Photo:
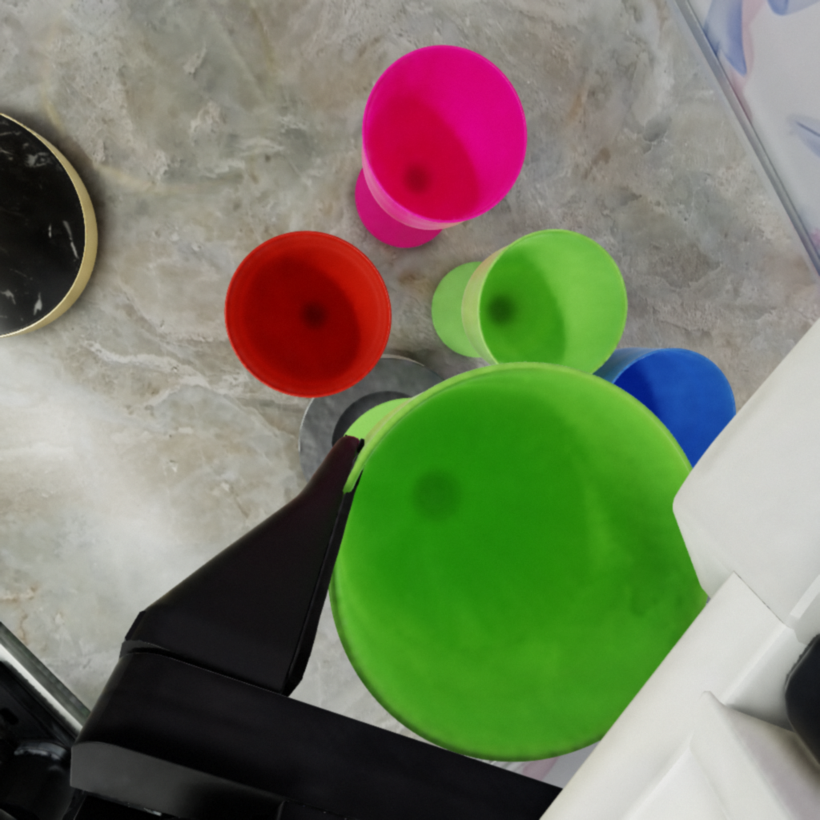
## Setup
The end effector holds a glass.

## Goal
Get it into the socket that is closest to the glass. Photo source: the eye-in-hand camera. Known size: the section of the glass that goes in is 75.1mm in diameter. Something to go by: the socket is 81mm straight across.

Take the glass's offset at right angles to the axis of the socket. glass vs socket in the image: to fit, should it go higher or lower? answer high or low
low
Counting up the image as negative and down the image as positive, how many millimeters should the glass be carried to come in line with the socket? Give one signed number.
+20.2 mm
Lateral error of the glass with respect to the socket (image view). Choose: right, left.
Left
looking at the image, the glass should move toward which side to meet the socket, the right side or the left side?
the right side
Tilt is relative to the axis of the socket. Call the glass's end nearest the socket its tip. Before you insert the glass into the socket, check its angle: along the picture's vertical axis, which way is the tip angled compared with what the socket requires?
Down
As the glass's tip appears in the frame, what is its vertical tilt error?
Tip tilted down
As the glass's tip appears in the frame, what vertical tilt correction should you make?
Tip tilted up
